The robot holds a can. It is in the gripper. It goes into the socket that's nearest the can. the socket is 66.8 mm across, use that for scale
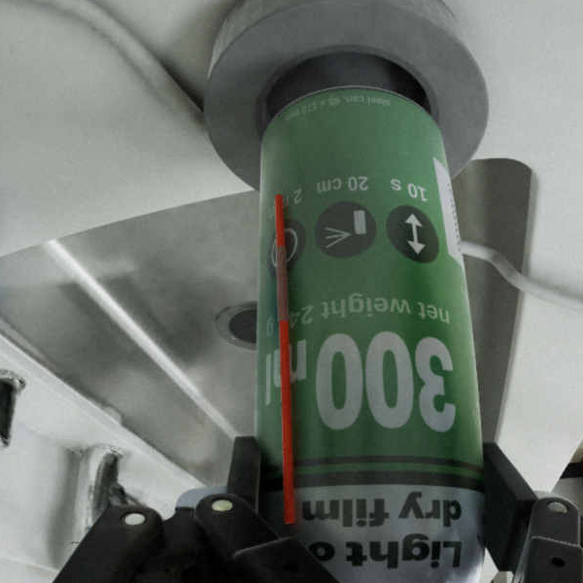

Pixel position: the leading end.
(351, 146)

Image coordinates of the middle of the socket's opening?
(347, 120)

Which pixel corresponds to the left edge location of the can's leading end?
(264, 153)

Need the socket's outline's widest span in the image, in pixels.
168 px

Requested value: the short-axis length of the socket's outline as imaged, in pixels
127 px

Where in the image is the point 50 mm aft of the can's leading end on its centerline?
(360, 260)

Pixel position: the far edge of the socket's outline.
(352, 179)

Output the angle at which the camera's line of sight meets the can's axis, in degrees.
48°

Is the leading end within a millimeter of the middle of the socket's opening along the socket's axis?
No

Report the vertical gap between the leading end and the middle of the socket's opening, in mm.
22.3 mm

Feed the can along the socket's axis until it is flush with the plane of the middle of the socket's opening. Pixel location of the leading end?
(348, 111)

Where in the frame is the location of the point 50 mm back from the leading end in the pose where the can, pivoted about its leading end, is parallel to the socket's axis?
(359, 247)

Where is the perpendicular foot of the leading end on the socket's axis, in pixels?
(350, 156)

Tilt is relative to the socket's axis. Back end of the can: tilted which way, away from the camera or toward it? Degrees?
Away from the camera, 8°

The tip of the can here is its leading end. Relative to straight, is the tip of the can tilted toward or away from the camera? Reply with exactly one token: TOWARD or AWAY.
TOWARD

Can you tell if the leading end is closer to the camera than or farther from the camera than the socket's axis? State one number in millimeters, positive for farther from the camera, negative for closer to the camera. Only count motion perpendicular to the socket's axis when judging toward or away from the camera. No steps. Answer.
-4.9

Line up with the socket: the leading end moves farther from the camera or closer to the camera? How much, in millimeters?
Farther, 4.9 mm
